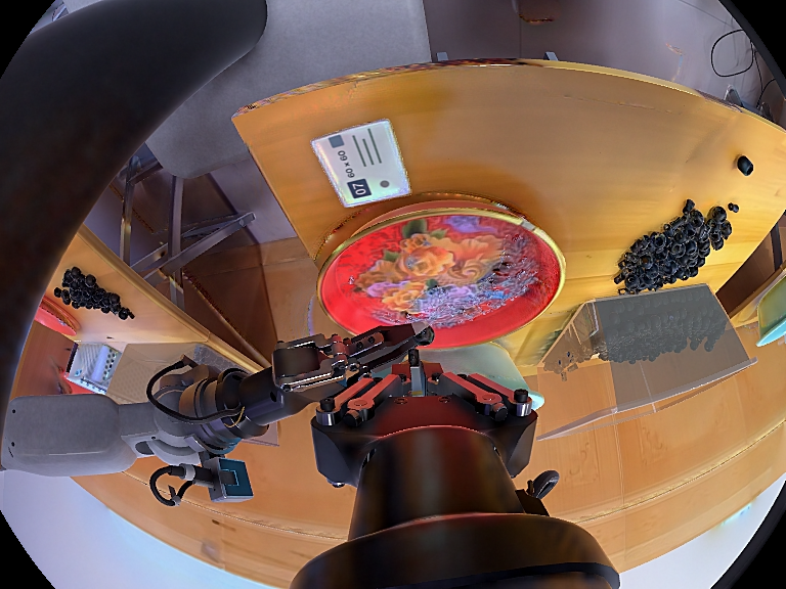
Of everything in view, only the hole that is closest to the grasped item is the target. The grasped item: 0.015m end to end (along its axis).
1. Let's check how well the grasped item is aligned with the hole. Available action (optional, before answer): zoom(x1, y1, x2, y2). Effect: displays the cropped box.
zoom(360, 300, 470, 410)
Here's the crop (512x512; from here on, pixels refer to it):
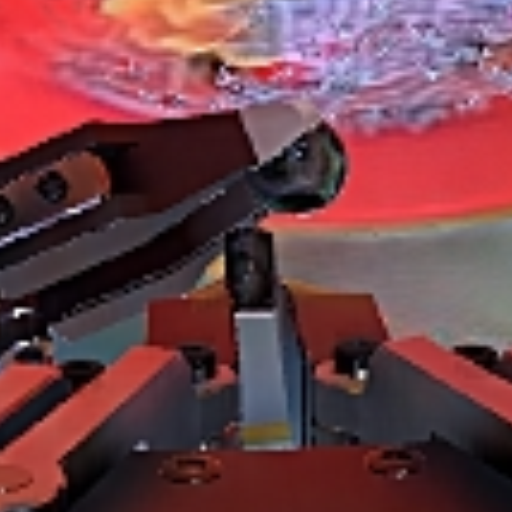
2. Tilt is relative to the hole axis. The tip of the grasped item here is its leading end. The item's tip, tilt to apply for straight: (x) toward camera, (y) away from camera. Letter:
y
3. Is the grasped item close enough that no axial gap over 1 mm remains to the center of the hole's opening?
No
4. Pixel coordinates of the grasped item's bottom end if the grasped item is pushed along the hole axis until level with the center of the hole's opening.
(246, 181)
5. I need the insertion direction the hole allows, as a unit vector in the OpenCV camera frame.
[0.00, -0.85, 0.53]
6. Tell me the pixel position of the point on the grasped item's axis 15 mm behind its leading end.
(251, 312)
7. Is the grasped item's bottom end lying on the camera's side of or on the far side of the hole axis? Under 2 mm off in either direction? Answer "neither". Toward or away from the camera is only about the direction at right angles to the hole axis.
Camera's side
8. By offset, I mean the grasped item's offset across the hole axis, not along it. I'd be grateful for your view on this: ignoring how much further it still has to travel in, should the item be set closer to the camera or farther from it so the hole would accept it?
farther
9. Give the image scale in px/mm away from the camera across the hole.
2.2
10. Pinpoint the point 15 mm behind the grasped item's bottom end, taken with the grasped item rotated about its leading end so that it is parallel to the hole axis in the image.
(251, 308)
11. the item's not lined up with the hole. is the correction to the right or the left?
to the right
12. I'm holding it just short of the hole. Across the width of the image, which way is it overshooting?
To the left.
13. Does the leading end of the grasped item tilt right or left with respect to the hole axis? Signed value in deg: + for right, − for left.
0
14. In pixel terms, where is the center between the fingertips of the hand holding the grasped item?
(249, 285)
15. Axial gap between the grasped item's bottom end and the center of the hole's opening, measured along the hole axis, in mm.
7.1 mm
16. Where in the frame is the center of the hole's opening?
(298, 202)
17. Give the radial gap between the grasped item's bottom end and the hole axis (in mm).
13.2 mm
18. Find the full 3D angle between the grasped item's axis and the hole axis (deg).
13°
